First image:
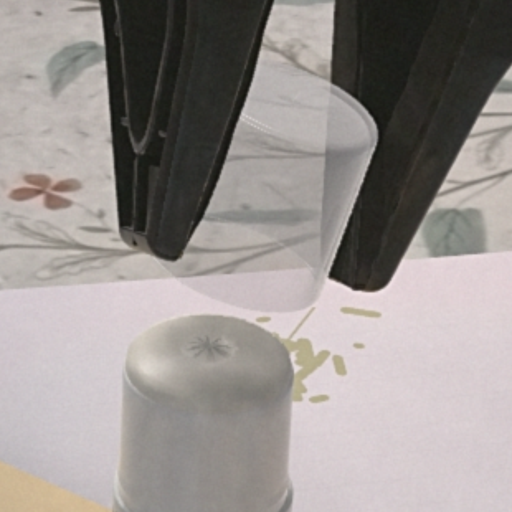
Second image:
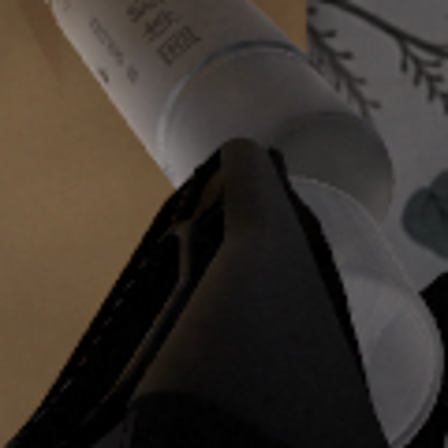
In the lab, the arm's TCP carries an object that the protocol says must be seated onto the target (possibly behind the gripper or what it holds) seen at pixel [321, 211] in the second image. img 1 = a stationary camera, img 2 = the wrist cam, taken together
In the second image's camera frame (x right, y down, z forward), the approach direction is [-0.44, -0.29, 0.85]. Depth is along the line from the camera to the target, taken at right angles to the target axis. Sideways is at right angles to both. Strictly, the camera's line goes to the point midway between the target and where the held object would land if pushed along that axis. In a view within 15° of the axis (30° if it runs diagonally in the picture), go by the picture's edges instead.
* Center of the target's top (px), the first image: [209, 345]
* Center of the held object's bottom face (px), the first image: [231, 262]
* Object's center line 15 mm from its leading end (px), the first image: [266, 167]
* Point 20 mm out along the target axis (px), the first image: [215, 219]
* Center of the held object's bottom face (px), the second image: [280, 281]
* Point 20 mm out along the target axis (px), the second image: [398, 296]
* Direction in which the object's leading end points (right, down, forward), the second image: [-0.22, -0.14, 0.97]
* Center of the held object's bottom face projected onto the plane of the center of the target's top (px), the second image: [254, 247]
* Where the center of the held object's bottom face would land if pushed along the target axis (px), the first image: [228, 310]

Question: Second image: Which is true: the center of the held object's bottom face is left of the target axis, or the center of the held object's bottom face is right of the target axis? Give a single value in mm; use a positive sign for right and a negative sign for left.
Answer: -9.1

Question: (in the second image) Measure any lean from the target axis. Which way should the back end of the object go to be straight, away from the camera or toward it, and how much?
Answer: Away from the camera, 16 degrees.

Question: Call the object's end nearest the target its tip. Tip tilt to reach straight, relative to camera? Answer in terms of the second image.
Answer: 16° toward the camera.

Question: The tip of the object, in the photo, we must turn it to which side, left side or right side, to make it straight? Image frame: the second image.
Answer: left

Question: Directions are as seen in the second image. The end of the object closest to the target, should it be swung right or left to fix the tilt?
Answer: It should be swung left.
